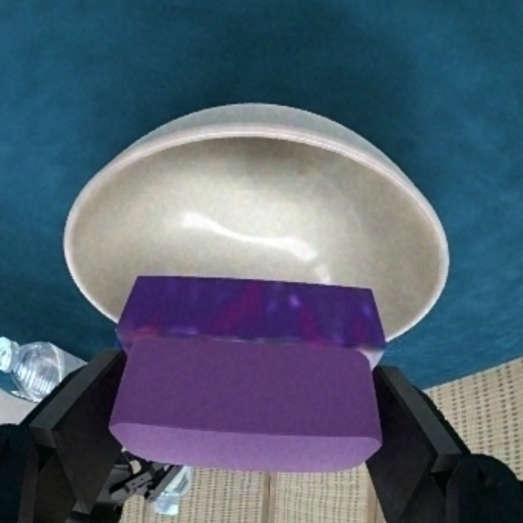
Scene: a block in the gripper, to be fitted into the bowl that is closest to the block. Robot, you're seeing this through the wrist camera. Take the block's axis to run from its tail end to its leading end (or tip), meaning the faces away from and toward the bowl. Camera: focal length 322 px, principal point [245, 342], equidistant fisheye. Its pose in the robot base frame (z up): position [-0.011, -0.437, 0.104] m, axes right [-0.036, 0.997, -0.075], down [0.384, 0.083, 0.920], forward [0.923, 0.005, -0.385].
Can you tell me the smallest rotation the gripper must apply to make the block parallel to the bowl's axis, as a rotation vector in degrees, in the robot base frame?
[0, 15, 0]
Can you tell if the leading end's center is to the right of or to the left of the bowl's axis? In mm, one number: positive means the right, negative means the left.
0.4
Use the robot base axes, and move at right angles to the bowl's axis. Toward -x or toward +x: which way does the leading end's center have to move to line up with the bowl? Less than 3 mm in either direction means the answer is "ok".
+x
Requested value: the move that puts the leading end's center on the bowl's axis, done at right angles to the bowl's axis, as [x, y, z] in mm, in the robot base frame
[5.1, -0.3, 0.0]
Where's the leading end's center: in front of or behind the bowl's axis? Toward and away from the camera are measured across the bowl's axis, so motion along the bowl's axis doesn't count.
in front
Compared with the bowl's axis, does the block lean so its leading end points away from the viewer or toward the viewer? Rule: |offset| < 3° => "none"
away
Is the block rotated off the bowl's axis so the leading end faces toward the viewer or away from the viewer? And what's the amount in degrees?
away, 15°
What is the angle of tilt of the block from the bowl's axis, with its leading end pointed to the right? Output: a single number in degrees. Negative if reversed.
-1
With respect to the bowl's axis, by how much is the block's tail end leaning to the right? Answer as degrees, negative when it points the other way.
1
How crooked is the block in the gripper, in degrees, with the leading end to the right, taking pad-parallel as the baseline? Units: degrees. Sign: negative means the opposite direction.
0
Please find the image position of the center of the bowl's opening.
[252, 301]
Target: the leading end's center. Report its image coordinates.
[252, 320]
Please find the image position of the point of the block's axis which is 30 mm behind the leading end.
[246, 418]
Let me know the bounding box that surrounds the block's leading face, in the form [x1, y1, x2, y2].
[135, 275, 373, 357]
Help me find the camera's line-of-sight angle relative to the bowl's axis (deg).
60°
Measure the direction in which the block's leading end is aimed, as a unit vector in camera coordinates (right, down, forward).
[0.06, -0.79, 0.61]
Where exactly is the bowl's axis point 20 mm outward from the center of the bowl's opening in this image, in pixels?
[248, 361]
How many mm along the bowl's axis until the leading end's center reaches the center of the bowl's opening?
9.3 mm
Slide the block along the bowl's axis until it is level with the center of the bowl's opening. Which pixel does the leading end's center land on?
[254, 292]
